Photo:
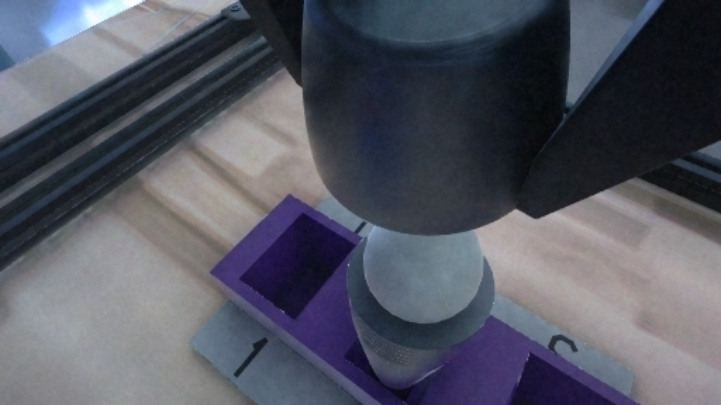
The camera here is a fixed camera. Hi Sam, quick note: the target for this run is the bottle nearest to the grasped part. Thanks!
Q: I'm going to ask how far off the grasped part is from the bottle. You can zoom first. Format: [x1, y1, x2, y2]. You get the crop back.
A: [280, 0, 660, 380]
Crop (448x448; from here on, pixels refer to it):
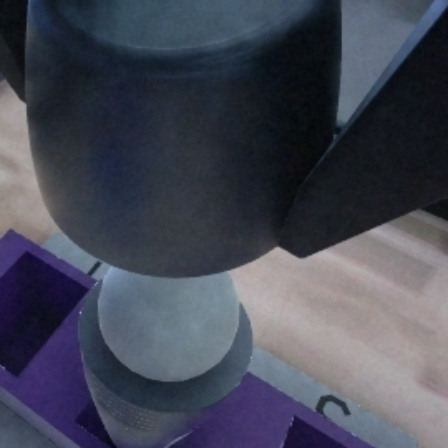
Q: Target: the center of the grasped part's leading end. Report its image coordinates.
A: (173, 148)
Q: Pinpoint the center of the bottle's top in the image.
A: (174, 270)
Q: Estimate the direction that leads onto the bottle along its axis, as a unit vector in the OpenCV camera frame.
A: [0.03, 0.59, 0.81]
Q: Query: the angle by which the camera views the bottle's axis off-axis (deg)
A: 33°
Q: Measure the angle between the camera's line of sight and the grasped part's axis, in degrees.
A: 38°
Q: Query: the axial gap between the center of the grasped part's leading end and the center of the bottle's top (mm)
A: 33.1 mm
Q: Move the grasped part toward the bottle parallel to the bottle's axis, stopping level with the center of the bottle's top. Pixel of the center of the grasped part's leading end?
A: (157, 262)
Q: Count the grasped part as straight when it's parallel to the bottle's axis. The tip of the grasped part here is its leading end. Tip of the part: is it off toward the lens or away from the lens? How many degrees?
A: Away from the lens, 10°
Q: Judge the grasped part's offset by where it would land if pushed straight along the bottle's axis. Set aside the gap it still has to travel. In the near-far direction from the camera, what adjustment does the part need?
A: Move it nearer the camera.
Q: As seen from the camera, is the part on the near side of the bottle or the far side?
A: far
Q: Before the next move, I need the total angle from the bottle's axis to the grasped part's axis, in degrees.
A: 11°
